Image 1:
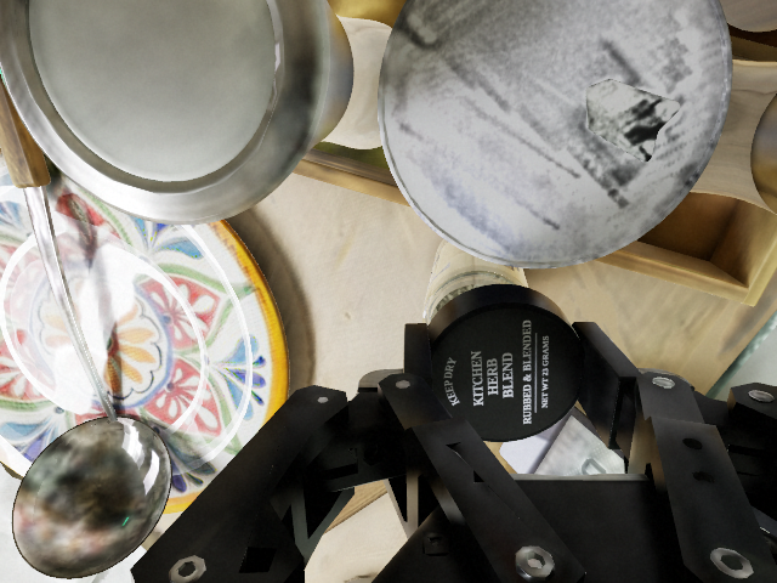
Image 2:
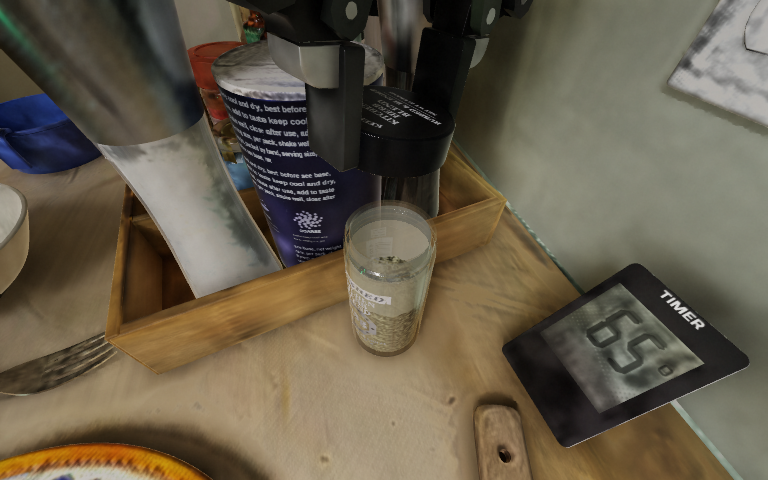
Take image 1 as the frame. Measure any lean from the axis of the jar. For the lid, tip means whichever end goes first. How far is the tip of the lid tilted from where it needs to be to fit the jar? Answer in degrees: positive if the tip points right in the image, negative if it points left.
-6.9°
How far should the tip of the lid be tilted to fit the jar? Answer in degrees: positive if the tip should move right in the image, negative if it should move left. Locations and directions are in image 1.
+6.9°
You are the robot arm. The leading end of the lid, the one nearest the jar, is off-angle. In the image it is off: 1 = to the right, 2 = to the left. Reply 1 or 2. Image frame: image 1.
2
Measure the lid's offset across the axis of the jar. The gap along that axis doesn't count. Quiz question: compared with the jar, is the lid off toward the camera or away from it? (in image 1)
Toward it
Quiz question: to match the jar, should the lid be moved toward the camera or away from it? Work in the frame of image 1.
Away from it
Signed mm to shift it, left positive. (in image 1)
5.8 mm
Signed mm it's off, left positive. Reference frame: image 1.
-5.8 mm
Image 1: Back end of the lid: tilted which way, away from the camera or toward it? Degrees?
Away from the camera, 4.1°
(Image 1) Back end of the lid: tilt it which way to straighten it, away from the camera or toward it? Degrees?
Toward the camera, 4.1°
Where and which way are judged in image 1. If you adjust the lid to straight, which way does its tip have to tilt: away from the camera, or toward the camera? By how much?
Away from the camera, 4.1 degrees
